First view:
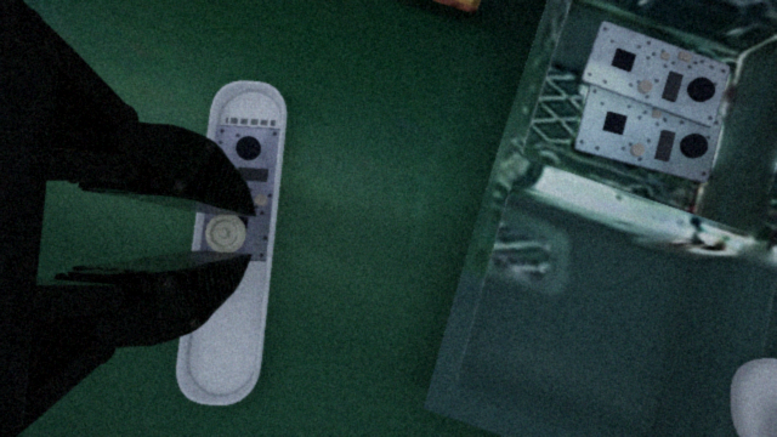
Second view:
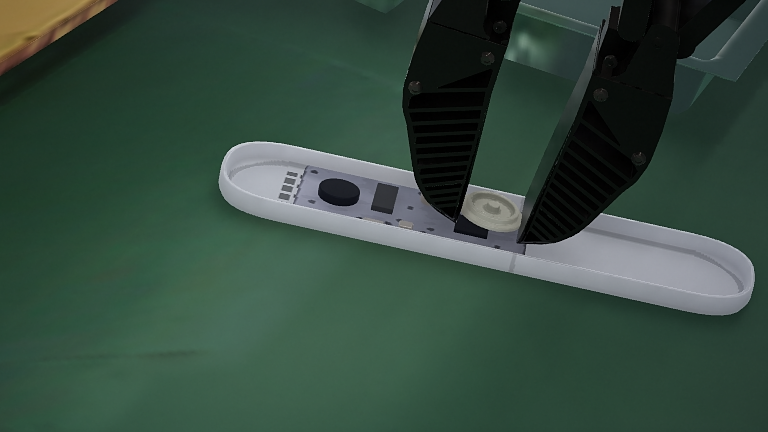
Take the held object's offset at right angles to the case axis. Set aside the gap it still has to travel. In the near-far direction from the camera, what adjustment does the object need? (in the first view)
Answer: Move it nearer the camera.
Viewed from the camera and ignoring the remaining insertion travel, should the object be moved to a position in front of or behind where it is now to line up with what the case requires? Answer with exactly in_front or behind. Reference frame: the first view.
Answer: in_front
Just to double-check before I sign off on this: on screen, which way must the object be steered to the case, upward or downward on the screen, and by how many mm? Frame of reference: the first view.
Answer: Upward, 0.6 mm
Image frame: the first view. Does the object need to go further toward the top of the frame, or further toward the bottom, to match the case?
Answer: Further toward the top
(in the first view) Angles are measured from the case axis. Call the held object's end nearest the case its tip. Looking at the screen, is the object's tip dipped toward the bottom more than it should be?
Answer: No
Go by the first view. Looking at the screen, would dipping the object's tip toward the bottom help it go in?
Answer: Yes
